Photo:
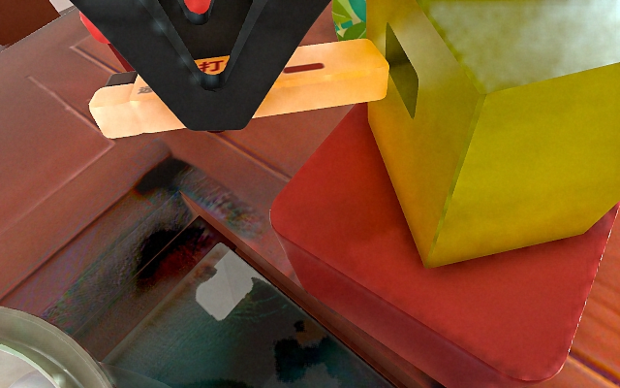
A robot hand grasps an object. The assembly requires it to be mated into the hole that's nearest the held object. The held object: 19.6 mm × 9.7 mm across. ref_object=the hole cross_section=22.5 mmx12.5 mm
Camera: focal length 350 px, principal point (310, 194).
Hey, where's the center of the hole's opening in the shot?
(399, 70)

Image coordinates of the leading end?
(379, 66)

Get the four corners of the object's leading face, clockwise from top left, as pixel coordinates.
(370, 35), (392, 64), (388, 100), (368, 69)

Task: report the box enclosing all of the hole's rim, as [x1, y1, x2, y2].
[384, 18, 419, 122]

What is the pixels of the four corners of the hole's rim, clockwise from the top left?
(386, 18), (419, 78), (413, 122), (384, 64)

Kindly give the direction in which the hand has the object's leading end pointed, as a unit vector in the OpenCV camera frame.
[0.98, -0.16, 0.08]

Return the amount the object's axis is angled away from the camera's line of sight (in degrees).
72.1

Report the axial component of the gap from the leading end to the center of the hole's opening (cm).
0.11

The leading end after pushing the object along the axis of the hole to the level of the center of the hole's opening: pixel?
(383, 65)

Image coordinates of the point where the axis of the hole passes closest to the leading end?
(395, 71)

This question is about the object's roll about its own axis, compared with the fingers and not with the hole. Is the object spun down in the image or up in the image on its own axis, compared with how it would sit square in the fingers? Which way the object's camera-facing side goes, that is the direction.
up

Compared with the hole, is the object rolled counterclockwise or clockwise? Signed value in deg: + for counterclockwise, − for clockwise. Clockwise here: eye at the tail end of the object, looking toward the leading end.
10.9

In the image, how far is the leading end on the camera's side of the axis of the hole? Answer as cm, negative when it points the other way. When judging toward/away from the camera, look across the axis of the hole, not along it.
-1.49

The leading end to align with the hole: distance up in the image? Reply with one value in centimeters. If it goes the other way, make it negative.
-0.19

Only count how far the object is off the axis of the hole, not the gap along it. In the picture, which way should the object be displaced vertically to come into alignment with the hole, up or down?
Down

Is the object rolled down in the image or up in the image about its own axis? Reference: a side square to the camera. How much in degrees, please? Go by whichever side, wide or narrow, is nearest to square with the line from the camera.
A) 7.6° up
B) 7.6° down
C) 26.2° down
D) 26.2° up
C

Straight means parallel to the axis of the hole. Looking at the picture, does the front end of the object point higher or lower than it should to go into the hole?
lower

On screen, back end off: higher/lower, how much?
Higher, 5.4°

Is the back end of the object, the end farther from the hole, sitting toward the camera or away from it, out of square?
Toward the camera

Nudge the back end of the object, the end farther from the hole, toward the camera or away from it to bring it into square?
Away from it
